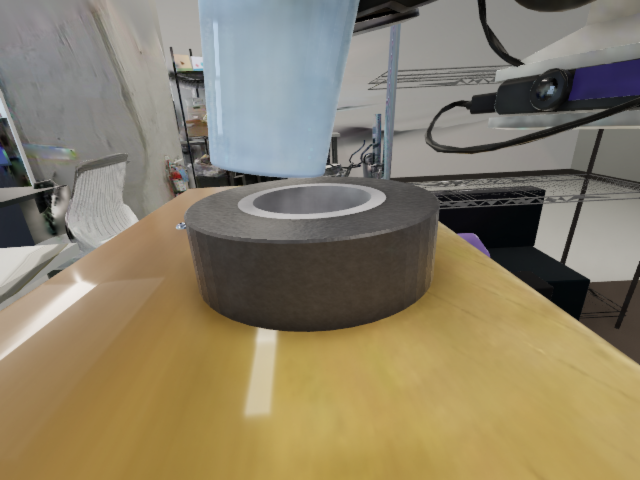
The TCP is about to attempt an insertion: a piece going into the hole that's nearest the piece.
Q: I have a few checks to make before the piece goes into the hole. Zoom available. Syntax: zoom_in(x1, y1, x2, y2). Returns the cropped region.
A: zoom_in(100, 0, 460, 360)
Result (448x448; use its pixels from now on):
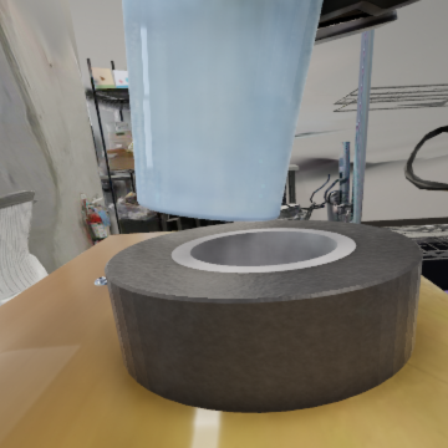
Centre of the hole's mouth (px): [263, 245]
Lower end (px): [210, 210]
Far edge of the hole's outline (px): [259, 231]
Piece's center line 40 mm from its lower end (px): [220, 44]
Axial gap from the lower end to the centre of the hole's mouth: 10.8 mm
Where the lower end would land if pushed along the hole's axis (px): [214, 249]
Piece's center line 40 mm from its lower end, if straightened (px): [193, 41]
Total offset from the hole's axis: 14.1 mm
